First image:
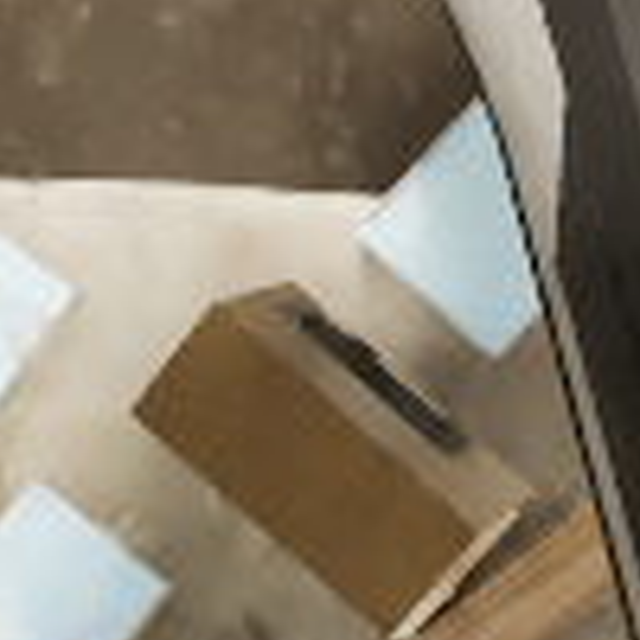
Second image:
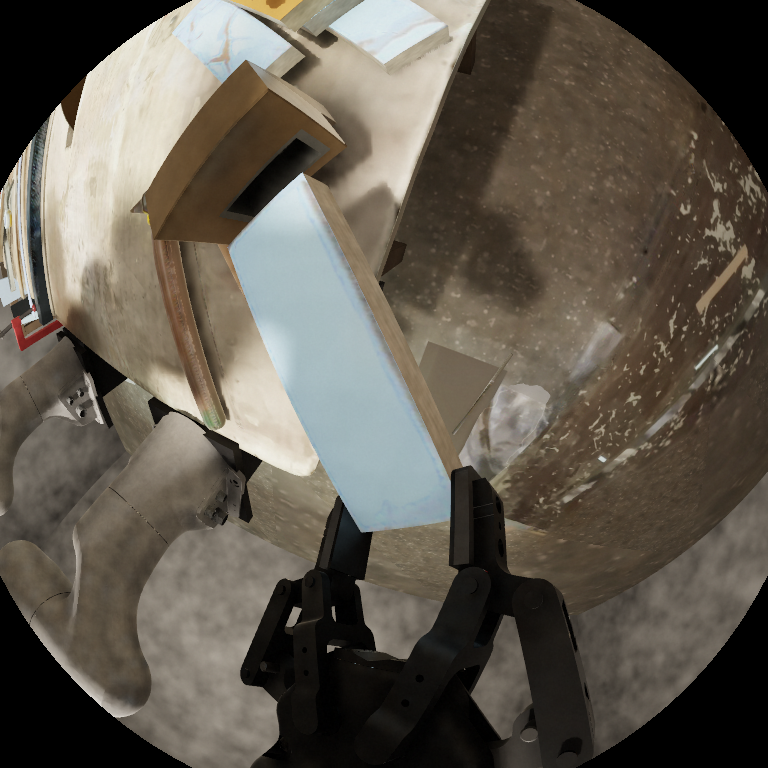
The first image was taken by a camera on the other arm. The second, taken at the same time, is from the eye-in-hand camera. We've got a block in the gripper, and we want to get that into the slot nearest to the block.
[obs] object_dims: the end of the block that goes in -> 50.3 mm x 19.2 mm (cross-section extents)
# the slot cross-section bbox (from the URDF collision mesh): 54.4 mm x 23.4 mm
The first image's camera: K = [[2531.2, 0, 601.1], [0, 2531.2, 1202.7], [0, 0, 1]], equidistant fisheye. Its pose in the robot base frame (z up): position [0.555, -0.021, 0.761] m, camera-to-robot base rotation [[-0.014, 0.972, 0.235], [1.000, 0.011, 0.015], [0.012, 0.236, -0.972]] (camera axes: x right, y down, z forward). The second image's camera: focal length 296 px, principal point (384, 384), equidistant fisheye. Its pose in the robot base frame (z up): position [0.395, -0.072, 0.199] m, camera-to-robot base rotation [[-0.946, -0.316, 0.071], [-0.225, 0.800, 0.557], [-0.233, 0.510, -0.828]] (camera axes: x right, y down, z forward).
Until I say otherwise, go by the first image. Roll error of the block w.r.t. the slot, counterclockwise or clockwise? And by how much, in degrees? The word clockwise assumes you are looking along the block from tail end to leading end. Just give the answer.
Counterclockwise, 1 degree

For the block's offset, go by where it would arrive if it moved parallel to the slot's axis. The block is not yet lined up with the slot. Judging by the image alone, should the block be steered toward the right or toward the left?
Toward the right

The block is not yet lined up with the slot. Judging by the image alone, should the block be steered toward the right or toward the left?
Toward the right

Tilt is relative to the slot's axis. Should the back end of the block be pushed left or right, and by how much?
Left, 3°

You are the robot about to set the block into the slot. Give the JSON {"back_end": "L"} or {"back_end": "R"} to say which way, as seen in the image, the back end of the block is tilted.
{"back_end": "R"}

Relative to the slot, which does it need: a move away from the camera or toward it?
away

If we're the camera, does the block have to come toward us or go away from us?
away from us
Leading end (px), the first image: (430, 291)
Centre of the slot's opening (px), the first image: (374, 375)
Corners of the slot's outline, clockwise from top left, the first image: (288, 316), (314, 308), (458, 433), (436, 445)
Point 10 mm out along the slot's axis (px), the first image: (396, 348)
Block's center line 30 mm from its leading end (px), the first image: (505, 211)
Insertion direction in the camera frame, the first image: [-0.64, 0.63, 0.45]
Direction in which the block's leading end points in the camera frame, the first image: [-0.67, 0.59, 0.45]
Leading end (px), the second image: (275, 215)
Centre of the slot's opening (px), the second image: (273, 181)
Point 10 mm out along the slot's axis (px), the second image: (279, 192)
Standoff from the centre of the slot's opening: 32.4 mm
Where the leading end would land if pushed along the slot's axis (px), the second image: (253, 172)
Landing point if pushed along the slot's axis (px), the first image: (356, 380)
